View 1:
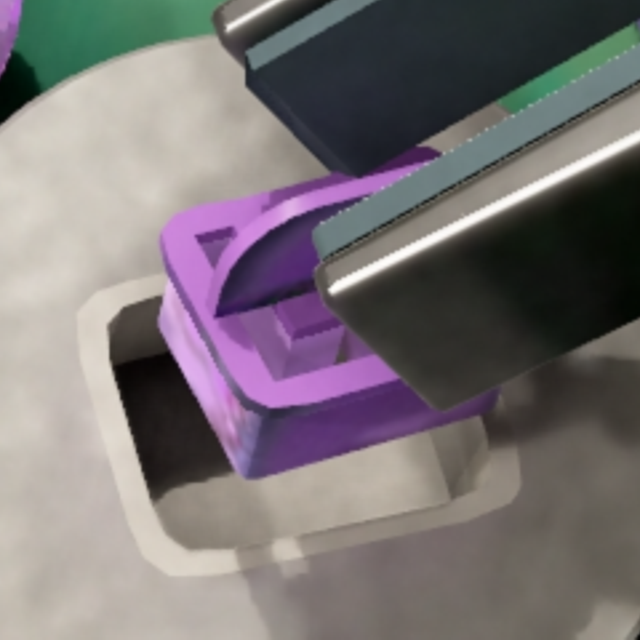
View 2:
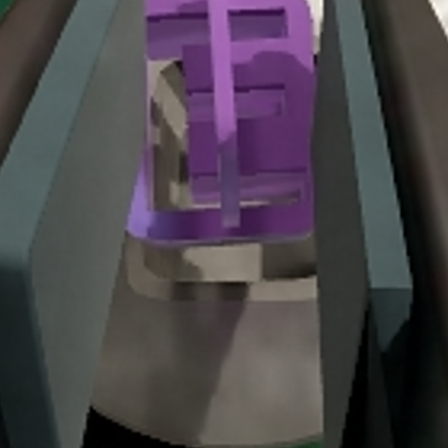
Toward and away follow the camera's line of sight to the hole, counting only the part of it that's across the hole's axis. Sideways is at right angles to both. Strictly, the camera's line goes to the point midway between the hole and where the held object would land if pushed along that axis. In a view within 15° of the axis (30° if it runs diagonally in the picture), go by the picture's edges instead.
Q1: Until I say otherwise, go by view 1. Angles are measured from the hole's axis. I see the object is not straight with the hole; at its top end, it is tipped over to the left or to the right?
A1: It is tipped to the left.
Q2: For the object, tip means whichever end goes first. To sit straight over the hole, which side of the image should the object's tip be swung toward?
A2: Left
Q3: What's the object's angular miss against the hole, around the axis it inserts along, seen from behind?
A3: 6.1 degrees counterclockwise
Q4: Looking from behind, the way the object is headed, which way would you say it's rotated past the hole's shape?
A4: Counterclockwise.
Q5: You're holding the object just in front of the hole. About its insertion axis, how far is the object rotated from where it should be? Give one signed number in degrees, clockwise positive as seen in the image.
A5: -6.1°
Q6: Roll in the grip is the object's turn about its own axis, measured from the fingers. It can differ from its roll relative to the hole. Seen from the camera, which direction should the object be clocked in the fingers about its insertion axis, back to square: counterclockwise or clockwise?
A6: clockwise
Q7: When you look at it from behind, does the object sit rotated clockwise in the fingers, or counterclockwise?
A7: counterclockwise
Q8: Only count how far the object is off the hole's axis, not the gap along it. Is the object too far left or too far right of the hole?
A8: right
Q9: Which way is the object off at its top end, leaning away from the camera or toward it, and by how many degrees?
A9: Away from the camera, 12.0°
